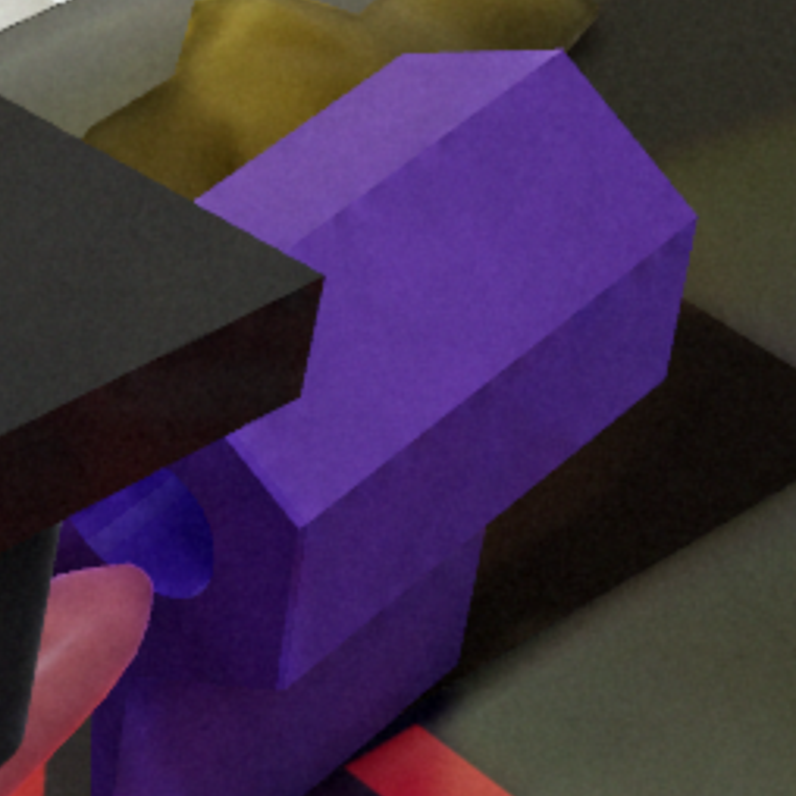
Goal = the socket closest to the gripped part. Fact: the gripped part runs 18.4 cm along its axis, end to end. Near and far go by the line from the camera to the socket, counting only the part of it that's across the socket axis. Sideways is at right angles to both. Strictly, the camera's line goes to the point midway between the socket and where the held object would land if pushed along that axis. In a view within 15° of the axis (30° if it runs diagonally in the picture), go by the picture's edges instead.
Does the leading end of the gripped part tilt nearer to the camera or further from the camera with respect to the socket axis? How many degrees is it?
nearer, 5.1°
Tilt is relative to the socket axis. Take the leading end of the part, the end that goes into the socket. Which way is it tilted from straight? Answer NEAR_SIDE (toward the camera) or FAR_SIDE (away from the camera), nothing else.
NEAR_SIDE
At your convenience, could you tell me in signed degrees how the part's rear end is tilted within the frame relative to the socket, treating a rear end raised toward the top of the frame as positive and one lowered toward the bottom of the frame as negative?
-2.5°
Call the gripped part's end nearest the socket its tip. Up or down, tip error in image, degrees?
Up 2.5°
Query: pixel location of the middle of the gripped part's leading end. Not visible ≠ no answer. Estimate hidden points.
(138, 580)
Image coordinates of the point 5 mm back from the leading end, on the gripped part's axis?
(85, 624)
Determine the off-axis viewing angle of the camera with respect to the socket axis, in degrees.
53.4°
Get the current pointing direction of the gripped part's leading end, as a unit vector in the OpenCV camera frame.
[0.65, -0.54, 0.54]
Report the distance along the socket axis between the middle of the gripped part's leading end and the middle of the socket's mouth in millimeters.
2.5 mm
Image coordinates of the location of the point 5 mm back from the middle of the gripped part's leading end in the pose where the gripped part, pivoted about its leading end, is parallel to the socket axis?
(86, 619)
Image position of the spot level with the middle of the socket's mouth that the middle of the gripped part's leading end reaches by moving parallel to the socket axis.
(163, 560)
